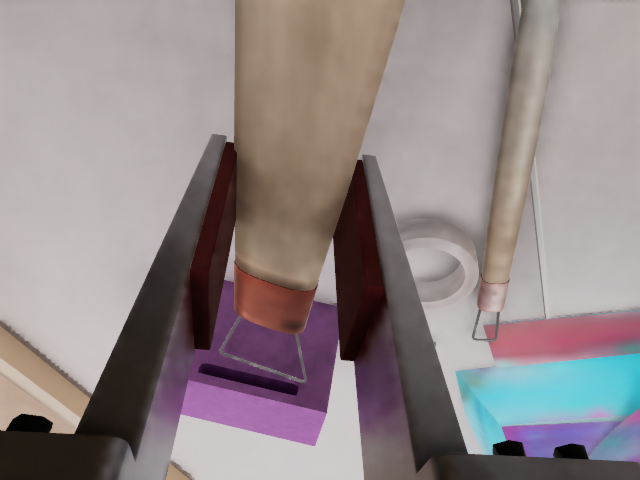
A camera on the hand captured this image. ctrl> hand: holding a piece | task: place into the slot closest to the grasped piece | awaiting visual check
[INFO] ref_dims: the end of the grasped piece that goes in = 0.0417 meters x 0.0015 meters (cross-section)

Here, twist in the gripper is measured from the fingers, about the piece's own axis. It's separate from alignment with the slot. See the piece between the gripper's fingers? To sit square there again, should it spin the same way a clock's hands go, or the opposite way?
It should spin the opposite way to a clock's hands, by 16°.
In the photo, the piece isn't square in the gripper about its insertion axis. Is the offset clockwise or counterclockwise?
Clockwise
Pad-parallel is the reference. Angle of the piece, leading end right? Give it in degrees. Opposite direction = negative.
0
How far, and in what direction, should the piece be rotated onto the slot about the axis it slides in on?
5 degrees counterclockwise
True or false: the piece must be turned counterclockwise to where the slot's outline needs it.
True
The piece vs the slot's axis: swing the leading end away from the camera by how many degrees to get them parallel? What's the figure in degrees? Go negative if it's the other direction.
-9
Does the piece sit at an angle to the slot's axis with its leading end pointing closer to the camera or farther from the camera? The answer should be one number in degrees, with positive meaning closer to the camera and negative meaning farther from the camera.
-9
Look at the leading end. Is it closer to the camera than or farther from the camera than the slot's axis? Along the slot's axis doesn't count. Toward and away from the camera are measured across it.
Farther
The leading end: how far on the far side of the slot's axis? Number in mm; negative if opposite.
4.3
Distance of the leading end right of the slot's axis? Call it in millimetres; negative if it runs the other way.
5.7
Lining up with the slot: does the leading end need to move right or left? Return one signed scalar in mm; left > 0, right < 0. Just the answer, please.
5.7
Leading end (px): (262, 368)
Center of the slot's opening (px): (248, 378)
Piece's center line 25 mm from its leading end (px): (266, 345)
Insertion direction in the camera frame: [-0.15, 0.73, 0.67]
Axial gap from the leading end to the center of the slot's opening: 2.4 mm
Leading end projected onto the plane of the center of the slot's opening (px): (262, 370)
